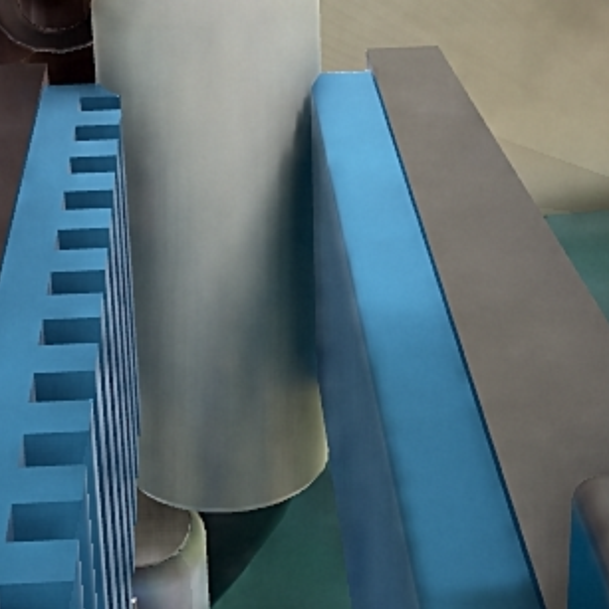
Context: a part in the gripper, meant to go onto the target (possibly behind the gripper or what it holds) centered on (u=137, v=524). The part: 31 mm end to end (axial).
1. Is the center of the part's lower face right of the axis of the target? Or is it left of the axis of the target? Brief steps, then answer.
Leading end at x=225, y=463, target at x=137, y=524
Gap along the axis ≈ 4.2 mm
Pushed straight on, it lands at x=228, y=515
Its miss has a component of 90.9 px right
Scale that way ≈ 18.25 px/mm
Offset = 90.9 / 18.25 = 5.0 mm
Answer: Right
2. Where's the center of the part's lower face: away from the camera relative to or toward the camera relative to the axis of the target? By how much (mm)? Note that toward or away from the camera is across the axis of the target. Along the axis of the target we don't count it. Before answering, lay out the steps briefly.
Leading end at x=225, y=463, target at x=137, y=524
Gap along the axis ≈ 4.2 mm
Pushed straight on, it lands at x=228, y=515
Its miss has a component of 2.0 px away from the camera
Scale that way ≈ 13.79 px/mm
Offset = 2.0 / 13.79 = 0.1 mm
Answer: Away, 0.1 mm
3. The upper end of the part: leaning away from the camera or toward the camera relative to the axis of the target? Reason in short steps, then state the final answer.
If it were straight, the part would be seen about 43° from end-on
It's seen about 61° from end-on
Its upper end leans 61 - 43 = 18° away from the camera, so its leading end points toward the camera
Answer: Away
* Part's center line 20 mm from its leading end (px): x=209, y=106
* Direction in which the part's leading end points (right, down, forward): [0.03, 0.93, 0.38]
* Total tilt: 17°
